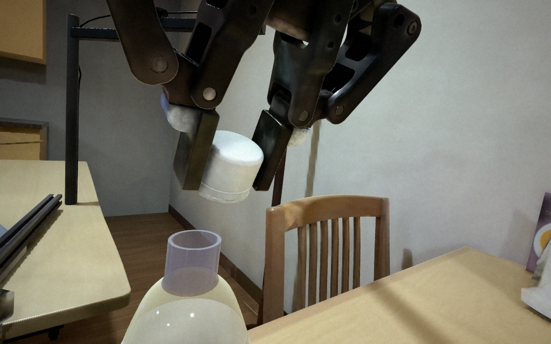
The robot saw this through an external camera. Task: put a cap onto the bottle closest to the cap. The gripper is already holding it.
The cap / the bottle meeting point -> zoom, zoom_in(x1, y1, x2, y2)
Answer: zoom_in(110, 90, 310, 290)
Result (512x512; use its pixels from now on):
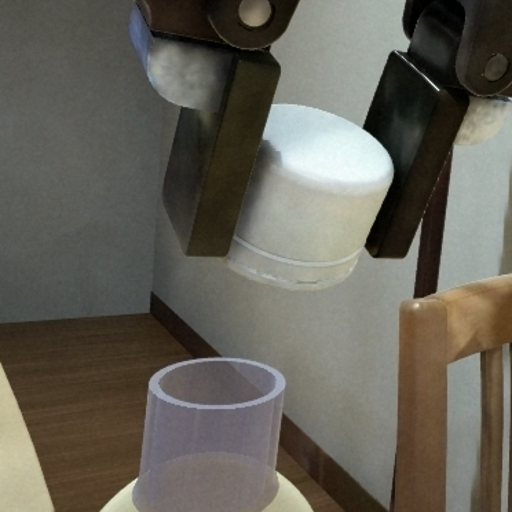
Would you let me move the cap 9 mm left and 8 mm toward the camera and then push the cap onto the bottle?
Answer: Not yet. Tilt the cap's tail end 11° left and 24° away from the camera, pivoting on its lower end. Then make that move, and slide it straight on.
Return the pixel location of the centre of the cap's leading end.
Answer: (280, 239)
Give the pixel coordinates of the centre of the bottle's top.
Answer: (219, 380)
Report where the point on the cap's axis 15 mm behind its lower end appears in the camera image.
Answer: (303, 177)
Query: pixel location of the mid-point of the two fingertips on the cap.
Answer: (285, 231)
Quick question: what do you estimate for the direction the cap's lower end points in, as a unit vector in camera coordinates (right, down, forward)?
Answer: [-0.37, 0.80, 0.47]
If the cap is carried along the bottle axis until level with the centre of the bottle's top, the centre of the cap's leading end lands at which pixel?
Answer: (270, 366)
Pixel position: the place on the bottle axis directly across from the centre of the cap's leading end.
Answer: (230, 244)
